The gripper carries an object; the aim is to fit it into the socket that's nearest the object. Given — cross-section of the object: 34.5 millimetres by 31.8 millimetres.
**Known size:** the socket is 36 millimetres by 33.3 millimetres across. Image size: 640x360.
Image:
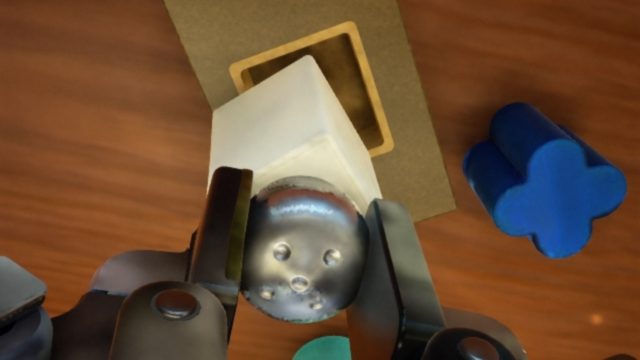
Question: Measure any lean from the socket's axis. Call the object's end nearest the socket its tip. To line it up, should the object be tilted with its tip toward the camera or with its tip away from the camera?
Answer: Tilt it 1.6° with its tip toward the camera.

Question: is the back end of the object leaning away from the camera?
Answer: no

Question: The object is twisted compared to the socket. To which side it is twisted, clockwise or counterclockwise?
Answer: Counterclockwise

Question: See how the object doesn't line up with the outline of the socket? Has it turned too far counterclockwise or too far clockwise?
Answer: counterclockwise

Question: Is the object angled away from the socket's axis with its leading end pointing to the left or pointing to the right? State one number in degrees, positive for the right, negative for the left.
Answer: -0.9

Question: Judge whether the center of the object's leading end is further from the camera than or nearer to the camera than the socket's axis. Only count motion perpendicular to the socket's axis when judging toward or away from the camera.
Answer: further

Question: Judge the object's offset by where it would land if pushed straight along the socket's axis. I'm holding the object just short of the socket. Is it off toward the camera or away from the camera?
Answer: It's off away from the camera.
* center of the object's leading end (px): (292, 133)
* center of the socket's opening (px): (314, 108)
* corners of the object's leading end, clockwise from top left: (210, 111), (310, 51), (370, 155), (276, 208)
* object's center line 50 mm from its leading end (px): (297, 207)
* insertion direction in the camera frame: [-0.05, -0.40, 0.91]
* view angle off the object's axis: 17.8°
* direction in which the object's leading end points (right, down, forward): [-0.06, -0.37, 0.93]
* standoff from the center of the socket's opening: 1.00 cm
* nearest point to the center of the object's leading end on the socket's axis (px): (315, 119)
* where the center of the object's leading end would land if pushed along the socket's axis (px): (292, 122)
